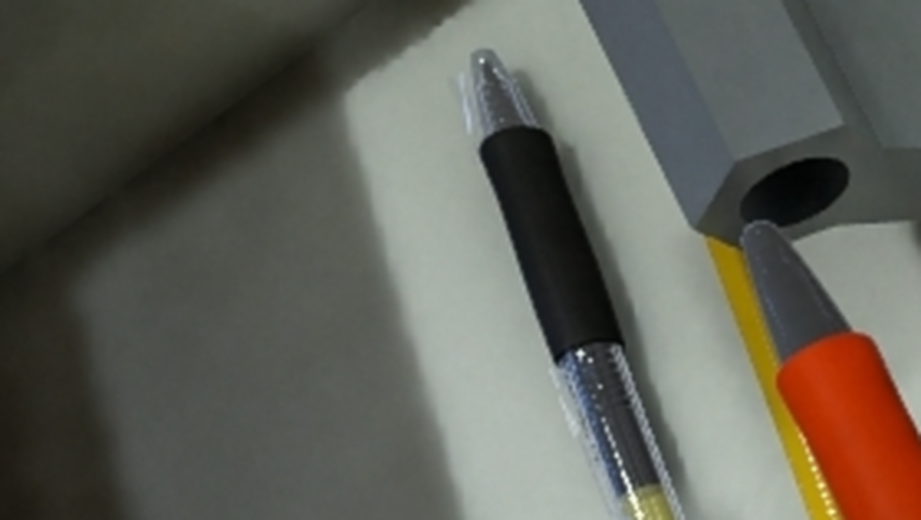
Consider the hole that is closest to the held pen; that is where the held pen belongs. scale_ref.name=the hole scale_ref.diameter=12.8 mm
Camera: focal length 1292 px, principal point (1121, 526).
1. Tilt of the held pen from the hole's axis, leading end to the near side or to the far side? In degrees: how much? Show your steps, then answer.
If it were straight, the held pen would be seen about 62° from end-on
It's seen about 61° from end-on
Its rear end leans 62 - 61 = 1° to the near side, so its leading end points to the far side
So: Far side, 1°
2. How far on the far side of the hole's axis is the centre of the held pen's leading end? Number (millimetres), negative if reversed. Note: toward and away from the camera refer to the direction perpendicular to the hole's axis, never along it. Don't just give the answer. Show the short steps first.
Leading end at (757, 230), hole at (795, 194)
Gap along the axis ≈ 0.8 mm
Pushed straight in, it lands at (754, 224)
Its miss has a component of 10.4 px to the far side
Scale that way ≈ 4.57 px/mm
Offset = 10.4 / 4.57 = 2.3 mm
So: 2.3
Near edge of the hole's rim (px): (783, 165)
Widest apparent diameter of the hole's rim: 118 px
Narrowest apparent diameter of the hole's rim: 59 px
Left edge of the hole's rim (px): (741, 218)
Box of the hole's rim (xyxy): [739, 156, 849, 229]
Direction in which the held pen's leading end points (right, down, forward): [-0.47, -0.86, 0.19]
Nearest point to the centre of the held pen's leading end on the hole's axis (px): (798, 200)
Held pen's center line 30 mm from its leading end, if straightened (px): (874, 465)
